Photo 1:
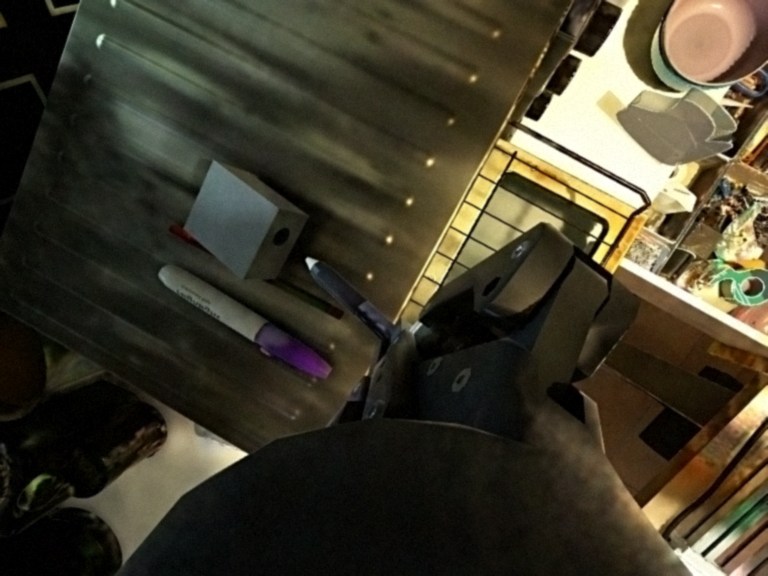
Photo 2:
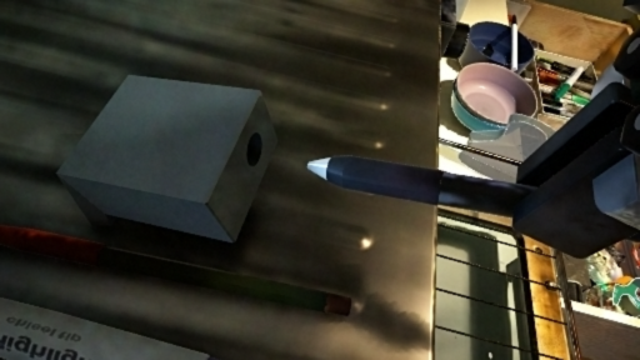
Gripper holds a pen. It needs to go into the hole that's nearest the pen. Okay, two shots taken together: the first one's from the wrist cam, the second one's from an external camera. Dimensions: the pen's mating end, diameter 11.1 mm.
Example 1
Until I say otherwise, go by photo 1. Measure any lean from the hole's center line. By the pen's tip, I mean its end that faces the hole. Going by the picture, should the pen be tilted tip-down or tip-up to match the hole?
tip-down
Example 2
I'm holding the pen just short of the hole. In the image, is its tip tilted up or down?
Up
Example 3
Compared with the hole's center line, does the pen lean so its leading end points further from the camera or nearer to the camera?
further
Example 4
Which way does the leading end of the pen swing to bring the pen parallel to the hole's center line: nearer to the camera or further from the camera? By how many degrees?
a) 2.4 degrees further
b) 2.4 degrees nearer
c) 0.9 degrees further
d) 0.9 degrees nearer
b
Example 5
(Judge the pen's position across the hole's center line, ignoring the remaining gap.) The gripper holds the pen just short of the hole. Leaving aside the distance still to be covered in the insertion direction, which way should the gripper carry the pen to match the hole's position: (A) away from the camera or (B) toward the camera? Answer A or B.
B
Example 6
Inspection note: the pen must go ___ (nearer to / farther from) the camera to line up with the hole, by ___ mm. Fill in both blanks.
Nearer to, 2.2 mm
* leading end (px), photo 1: (307, 258)
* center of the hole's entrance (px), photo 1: (281, 236)
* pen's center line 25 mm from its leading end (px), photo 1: (337, 286)
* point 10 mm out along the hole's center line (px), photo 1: (293, 246)
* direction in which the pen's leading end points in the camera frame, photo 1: [-0.72, -0.61, 0.33]
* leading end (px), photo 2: (308, 165)
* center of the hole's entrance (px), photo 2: (254, 149)
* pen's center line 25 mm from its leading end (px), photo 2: (380, 177)
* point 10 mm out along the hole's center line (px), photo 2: (281, 153)
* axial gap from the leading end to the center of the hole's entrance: 20.1 mm
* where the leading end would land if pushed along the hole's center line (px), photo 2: (254, 156)
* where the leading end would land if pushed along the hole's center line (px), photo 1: (282, 239)
